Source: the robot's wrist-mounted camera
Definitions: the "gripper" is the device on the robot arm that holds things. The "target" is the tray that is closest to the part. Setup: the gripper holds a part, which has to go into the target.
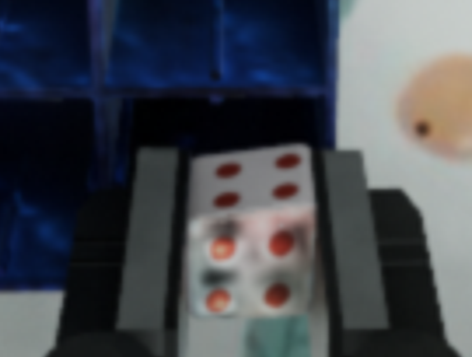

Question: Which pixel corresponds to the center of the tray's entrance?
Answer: (217, 192)

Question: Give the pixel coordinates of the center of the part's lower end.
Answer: (250, 195)

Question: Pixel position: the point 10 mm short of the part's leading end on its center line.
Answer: (251, 237)

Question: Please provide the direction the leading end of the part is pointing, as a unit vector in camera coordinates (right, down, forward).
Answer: [-0.06, -0.42, 0.91]

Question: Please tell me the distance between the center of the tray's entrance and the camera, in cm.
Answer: 20.9 cm

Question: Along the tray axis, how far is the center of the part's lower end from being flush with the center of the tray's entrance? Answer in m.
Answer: 0.003 m

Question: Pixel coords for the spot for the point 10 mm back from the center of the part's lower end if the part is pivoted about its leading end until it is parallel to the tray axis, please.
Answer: (251, 237)

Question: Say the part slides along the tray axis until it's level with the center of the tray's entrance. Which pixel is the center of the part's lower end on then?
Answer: (250, 185)

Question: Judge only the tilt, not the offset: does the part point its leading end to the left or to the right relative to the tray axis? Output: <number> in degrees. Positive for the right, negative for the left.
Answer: +0.1

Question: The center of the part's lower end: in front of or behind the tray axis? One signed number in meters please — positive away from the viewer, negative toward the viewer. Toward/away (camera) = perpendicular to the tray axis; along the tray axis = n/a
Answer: -0.001

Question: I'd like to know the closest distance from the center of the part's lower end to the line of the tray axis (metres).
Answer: 0.004
